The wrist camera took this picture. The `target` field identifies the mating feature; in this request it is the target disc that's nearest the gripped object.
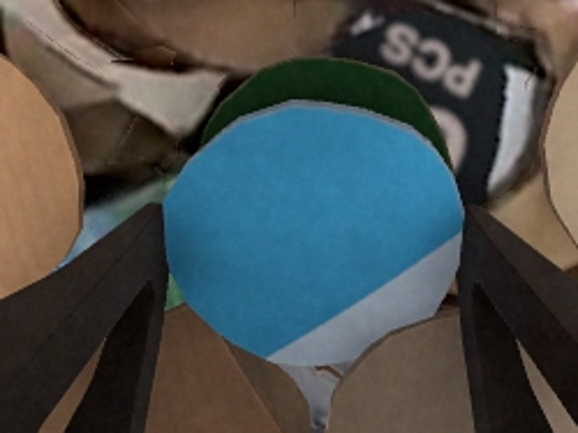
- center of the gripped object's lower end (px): (313, 239)
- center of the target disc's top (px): (325, 186)

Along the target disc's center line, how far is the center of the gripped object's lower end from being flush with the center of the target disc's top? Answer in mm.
Hard to tell when looking along the axis: probably 3 to 17 mm. A look from the side would settle it.
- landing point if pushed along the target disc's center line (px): (312, 231)

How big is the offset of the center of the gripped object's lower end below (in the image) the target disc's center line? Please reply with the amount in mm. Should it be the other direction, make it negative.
9.2

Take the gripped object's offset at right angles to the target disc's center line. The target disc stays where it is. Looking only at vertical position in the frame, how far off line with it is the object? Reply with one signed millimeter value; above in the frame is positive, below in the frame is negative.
-9.2 mm

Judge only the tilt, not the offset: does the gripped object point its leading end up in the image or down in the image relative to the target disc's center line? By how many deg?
11° up

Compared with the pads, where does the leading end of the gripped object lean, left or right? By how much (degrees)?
Hard to tell from this view: somewhere between 6° left and 23° right. I'd look again from closer, or from another side.

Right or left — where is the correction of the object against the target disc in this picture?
Right

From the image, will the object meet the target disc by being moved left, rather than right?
No
